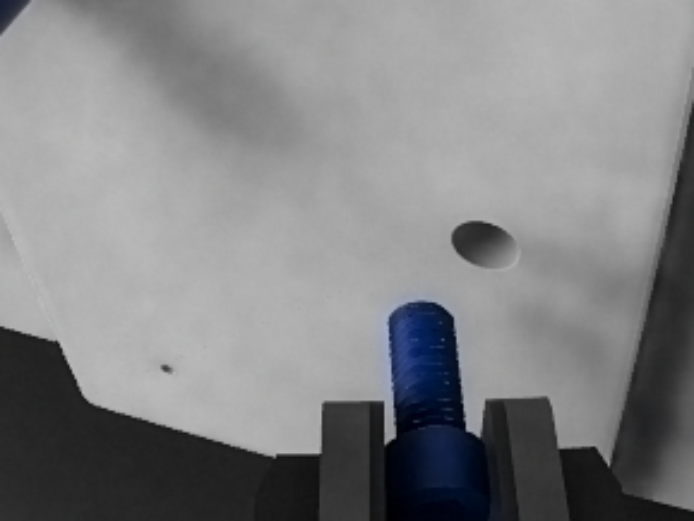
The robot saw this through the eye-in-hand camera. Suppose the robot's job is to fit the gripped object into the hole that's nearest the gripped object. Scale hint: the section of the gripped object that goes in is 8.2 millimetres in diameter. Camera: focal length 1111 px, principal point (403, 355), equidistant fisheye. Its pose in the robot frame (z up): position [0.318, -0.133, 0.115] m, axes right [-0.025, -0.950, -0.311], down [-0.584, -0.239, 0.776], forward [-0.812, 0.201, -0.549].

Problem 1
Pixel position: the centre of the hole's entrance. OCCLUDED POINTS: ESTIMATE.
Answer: (485, 246)
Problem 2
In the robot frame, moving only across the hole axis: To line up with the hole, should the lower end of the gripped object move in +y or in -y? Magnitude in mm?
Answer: -y, 4.3 mm
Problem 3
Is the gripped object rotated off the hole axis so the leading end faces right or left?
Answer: Left
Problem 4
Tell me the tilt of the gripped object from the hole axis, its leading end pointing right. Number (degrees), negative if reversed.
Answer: -20.7
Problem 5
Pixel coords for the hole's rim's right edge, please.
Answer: (517, 259)
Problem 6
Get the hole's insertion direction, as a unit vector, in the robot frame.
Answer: [0.00, 0.00, -1.00]
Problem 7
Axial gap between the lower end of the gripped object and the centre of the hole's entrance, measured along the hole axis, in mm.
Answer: 14.4 mm
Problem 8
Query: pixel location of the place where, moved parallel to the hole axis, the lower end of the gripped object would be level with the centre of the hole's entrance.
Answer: (453, 238)
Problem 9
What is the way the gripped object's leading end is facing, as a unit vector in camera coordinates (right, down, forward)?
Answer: [-0.06, -0.79, 0.61]
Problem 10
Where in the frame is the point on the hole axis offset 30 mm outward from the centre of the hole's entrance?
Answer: (415, 432)
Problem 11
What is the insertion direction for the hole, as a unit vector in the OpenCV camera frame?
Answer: [0.31, -0.78, 0.55]
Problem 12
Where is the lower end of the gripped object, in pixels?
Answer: (421, 321)
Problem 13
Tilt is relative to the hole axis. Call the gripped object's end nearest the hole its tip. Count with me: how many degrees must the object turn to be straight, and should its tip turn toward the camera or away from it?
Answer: 6.7 degrees, toward the camera.
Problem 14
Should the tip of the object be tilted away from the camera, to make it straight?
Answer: No
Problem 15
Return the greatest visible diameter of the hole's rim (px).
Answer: 68 px
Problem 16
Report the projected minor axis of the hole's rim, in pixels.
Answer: 44 px
